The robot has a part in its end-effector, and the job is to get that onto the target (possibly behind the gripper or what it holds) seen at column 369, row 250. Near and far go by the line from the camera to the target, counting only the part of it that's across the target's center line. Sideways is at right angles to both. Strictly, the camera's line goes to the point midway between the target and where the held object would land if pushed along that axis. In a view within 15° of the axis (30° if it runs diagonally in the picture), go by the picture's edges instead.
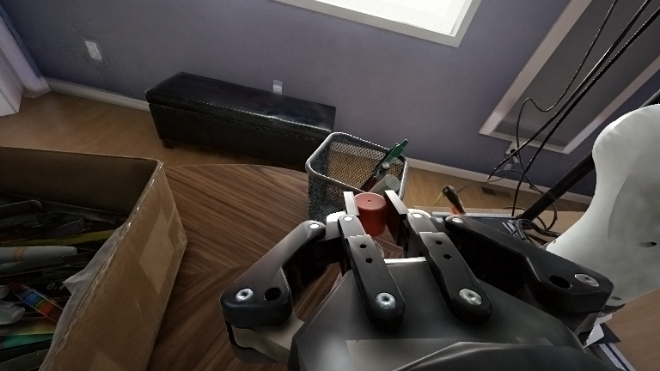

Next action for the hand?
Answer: Swing the part's upper end 17° to the right and 5° nearer to the camera, pivoting on its bottom. Move the part 9.8 mm to the right and 3.8 mm nearer to the camera. Then guide it straight on.

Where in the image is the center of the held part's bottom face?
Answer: [367, 225]

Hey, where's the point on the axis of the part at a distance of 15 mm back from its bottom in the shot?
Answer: [368, 208]

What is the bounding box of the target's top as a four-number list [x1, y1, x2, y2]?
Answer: [354, 237, 383, 264]

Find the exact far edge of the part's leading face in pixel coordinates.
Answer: [373, 216]

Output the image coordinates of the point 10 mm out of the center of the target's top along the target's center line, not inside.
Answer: [373, 242]

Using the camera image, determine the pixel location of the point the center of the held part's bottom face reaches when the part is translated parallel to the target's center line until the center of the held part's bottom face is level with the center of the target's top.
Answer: [360, 240]
